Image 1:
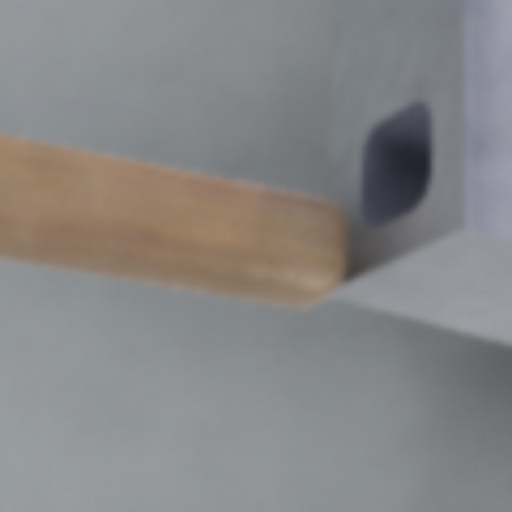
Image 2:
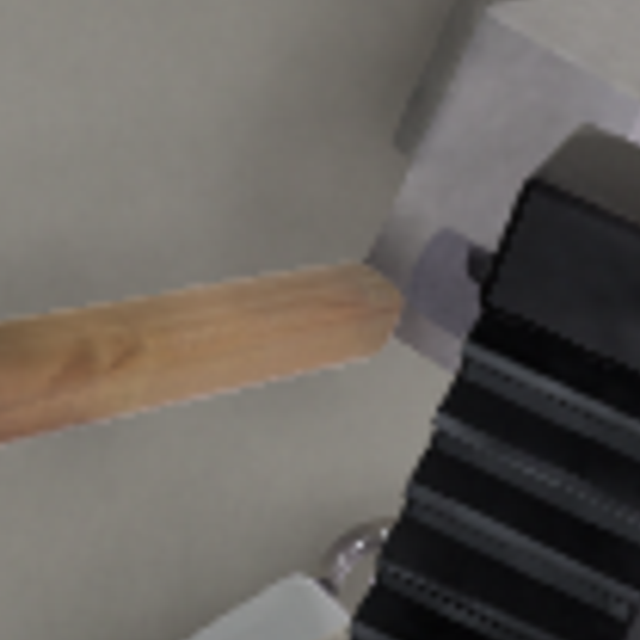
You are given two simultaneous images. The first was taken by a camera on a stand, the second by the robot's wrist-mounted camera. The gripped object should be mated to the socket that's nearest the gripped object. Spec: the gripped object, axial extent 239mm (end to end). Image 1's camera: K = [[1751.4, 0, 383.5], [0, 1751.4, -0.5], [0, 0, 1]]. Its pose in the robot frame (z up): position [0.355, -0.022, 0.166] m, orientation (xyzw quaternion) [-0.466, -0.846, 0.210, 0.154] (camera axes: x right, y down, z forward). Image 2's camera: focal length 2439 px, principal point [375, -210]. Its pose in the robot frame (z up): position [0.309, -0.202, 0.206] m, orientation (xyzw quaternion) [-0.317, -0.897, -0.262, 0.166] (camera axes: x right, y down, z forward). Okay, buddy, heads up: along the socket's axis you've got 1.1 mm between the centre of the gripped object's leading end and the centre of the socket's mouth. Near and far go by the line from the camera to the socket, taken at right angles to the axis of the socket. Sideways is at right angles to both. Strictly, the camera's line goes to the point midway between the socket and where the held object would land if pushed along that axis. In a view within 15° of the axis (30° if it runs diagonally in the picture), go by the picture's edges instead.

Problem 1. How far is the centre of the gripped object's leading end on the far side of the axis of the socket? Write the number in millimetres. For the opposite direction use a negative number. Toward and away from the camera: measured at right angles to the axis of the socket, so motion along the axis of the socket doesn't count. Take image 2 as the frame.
8
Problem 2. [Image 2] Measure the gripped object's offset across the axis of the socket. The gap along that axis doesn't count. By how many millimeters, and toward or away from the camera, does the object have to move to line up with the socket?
8 mm toward the camera.
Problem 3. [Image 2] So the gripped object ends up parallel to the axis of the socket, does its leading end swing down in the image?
no
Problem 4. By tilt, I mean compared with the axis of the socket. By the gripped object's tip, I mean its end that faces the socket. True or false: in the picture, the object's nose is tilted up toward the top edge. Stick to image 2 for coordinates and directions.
False
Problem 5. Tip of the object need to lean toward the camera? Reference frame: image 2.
No
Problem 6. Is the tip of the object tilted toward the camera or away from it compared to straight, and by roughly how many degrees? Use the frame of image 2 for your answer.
Toward the camera, 7°
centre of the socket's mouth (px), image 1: [395, 164]
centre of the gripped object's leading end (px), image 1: [334, 257]
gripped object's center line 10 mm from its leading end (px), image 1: [208, 234]
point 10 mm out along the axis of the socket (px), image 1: [282, 128]
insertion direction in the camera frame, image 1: [0.80, 0.31, 0.51]
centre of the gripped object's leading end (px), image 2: [371, 306]
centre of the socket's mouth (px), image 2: [457, 285]
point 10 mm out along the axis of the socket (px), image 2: [412, 306]
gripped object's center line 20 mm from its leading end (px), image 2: [239, 333]
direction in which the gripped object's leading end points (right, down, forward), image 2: [0.55, 0.06, 0.83]
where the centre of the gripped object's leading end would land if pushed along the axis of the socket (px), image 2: [376, 304]
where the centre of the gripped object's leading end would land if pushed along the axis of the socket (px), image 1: [346, 260]
